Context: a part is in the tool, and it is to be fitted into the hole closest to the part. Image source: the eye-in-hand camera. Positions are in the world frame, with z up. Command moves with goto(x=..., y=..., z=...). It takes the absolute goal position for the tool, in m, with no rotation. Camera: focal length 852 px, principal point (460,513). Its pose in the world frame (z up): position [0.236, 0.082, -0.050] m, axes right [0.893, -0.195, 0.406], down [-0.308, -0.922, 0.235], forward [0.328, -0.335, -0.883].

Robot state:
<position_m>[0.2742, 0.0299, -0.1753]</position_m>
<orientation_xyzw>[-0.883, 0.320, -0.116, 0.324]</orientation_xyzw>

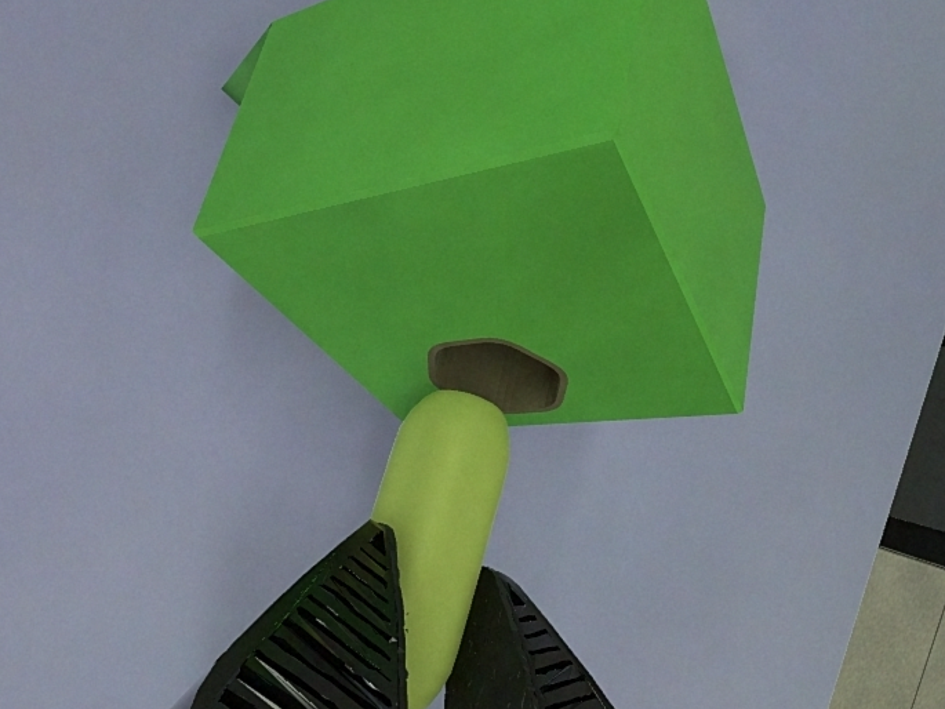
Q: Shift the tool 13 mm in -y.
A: goto(x=0.2742, y=0.0169, z=-0.1753)
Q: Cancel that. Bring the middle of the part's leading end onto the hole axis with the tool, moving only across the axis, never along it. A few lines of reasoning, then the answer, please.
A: Now at [0.2742, 0.0299, -0.1753]
Move by [0.0029, -0.0003, 0.0034]
x: 0.2742 + 0.0029 = 0.2771
y: 0.0299 - 0.0003 = 0.0296
z: -0.1753 + 0.0034 = -0.1719
Final answer: goto(x=0.2771, y=0.0296, z=-0.1719)
